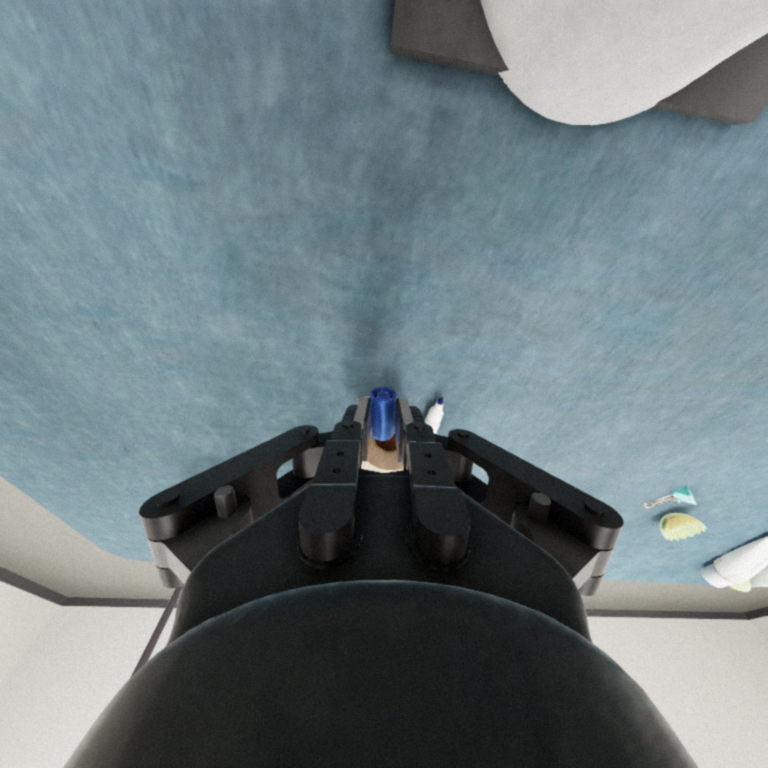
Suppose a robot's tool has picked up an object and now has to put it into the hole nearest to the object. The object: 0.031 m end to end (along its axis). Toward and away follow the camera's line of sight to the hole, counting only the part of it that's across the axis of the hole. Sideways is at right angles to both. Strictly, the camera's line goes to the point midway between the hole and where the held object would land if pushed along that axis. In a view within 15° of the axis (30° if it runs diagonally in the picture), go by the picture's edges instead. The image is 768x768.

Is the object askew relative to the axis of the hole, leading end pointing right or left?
right
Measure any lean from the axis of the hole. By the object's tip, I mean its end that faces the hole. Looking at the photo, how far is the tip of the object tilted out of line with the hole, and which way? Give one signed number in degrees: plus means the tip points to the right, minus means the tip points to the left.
15°
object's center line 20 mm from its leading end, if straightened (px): [387, 419]
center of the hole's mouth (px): [389, 436]
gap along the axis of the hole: 4.7 mm
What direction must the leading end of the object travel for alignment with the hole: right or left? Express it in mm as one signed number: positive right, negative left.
5.0
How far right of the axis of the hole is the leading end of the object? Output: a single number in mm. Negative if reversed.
-5.0
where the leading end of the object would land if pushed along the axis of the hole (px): [381, 436]
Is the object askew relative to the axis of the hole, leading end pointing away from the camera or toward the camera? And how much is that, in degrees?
toward, 22°
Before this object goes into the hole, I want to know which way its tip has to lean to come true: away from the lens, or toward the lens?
Away from the lens
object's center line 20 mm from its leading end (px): [382, 408]
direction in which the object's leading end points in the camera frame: [-0.02, 0.87, 0.50]
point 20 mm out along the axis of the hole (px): [394, 423]
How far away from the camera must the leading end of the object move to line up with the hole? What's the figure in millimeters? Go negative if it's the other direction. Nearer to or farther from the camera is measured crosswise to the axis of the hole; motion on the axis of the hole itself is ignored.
1.9
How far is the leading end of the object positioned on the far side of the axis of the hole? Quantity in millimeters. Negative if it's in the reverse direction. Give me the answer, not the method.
-1.9
